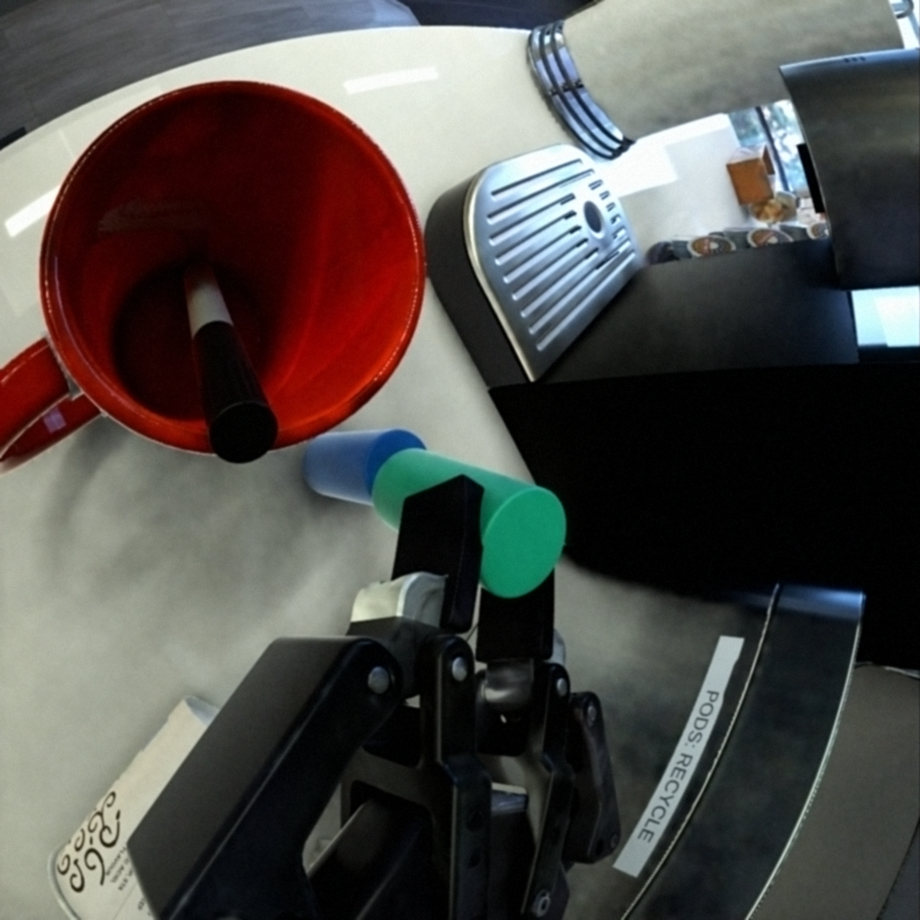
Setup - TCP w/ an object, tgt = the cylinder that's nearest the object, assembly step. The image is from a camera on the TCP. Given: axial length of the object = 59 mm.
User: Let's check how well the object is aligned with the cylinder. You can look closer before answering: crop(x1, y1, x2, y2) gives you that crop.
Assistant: crop(230, 300, 600, 670)
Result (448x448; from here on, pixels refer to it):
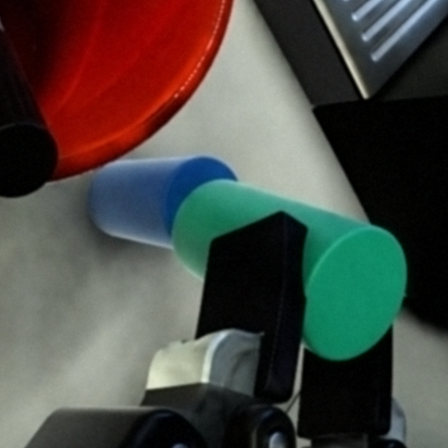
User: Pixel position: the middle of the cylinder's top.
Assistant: (205, 205)
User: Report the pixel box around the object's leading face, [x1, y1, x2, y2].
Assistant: [170, 179, 260, 277]
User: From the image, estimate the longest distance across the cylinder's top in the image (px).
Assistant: 97 px
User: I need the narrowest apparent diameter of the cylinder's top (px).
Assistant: 80 px
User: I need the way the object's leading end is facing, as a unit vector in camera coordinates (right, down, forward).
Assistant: [-0.57, -0.18, 0.80]
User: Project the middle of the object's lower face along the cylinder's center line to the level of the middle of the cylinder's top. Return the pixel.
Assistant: (199, 226)
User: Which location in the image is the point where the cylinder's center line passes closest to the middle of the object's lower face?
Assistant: (224, 206)
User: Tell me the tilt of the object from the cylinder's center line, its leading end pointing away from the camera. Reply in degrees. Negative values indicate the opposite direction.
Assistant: +5
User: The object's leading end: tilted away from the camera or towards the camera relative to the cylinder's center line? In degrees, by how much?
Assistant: away, 5°
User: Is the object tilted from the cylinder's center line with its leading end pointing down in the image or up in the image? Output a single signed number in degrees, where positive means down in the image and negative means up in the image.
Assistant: -10
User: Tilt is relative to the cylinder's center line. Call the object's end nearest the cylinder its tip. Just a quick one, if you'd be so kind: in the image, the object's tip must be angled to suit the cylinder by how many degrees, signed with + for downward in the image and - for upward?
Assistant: +10°
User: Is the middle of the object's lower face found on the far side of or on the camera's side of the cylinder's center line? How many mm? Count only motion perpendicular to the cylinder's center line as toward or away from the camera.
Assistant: camera's side, 1 mm
